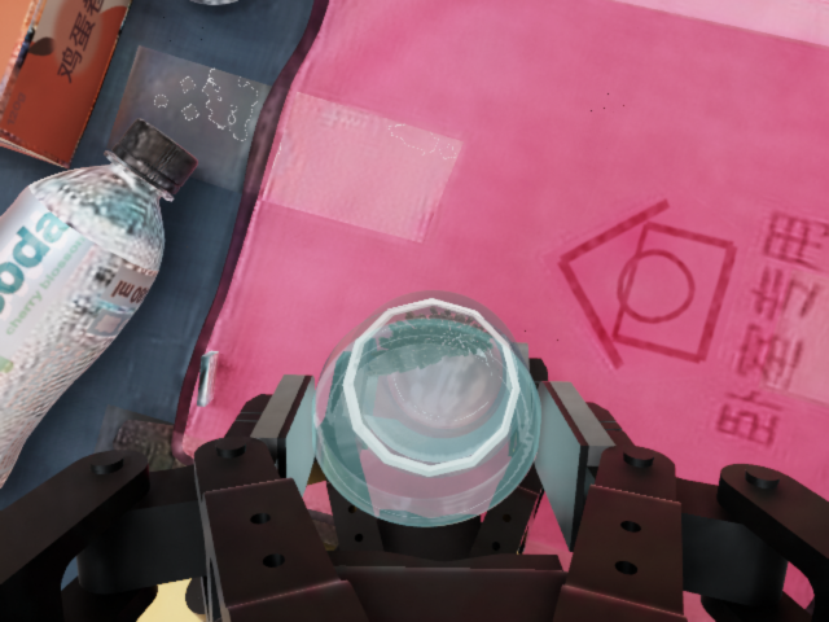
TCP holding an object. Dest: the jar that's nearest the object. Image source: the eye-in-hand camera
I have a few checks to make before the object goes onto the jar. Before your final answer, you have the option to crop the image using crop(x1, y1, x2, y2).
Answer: crop(320, 220, 650, 550)
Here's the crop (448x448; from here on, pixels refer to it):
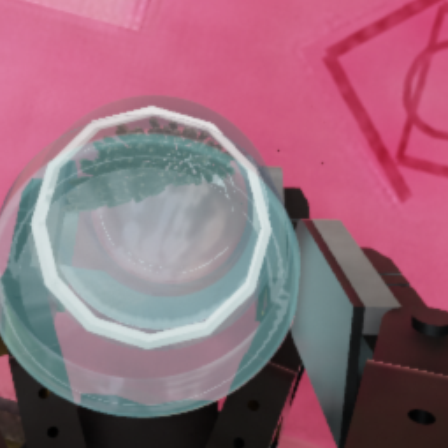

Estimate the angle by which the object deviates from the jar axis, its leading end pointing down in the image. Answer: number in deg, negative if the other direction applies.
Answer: -22.4

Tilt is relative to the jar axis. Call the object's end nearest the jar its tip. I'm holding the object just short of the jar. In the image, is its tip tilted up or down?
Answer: Up

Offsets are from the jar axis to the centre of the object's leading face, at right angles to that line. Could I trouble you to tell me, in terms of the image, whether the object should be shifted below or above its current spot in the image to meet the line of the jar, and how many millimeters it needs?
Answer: Above, 4.2 mm

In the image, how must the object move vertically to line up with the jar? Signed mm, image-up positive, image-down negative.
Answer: +4.2 mm

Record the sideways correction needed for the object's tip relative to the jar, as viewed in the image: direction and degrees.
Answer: Right, 4.6°

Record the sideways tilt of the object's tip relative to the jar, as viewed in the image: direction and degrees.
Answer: Left, 4.6°
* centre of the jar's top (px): (149, 226)
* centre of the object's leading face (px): (142, 254)
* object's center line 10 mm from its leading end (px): (143, 280)
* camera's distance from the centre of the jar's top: 17.8 cm
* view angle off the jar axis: 4.5°
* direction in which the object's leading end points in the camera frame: [-0.01, -0.32, 0.95]

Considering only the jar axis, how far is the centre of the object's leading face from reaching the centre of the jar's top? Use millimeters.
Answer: Unclear from nearly end-on: about 4 to 23 mm. A side view would settle it.
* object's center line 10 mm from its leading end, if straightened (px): (138, 258)
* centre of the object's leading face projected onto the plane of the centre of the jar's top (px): (147, 247)
